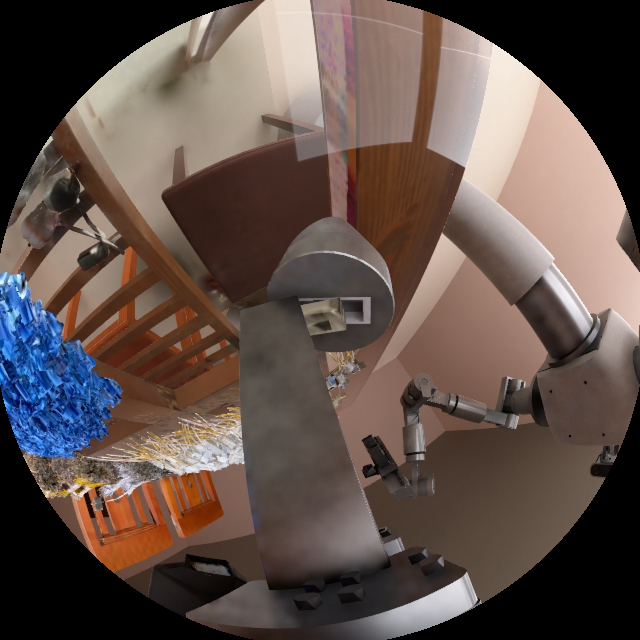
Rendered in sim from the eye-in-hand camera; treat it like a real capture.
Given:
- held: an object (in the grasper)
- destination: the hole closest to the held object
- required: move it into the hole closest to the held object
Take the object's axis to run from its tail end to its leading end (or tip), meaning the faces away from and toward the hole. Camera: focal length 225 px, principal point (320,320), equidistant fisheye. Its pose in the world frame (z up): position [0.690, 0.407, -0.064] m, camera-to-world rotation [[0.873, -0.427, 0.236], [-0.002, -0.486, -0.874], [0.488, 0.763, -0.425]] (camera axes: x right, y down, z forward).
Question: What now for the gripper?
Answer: Tilt the object's tail end 4° left, pivoting on its leading end. Twist it 9° clockwise, as seen from its tail end. Move the object 7.1 mm right and 2.2 mm toward the camera. Then guide it straight in.
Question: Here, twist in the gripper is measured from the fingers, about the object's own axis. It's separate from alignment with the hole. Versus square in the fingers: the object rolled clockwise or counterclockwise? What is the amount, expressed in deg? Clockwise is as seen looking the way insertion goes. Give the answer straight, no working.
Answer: counterclockwise, 11°
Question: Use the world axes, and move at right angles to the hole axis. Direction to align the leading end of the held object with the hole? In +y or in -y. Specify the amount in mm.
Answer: +y, 1.3 mm
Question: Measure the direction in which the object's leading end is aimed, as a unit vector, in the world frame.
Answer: [0.53, -0.29, -0.80]
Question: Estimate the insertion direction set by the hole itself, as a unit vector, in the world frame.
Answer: [0.59, -0.30, -0.75]
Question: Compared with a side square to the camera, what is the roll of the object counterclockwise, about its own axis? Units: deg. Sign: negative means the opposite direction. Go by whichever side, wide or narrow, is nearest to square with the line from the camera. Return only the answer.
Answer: 25
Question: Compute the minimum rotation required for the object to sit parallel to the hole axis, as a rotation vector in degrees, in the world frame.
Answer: [-1, -4, 1]
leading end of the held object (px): (310,313)
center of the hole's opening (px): (328,311)
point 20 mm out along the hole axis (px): (321,348)
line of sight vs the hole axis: 42°
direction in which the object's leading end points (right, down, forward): [0.07, -0.69, 0.72]
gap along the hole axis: 1.4 mm
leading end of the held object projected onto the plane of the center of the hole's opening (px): (311,311)
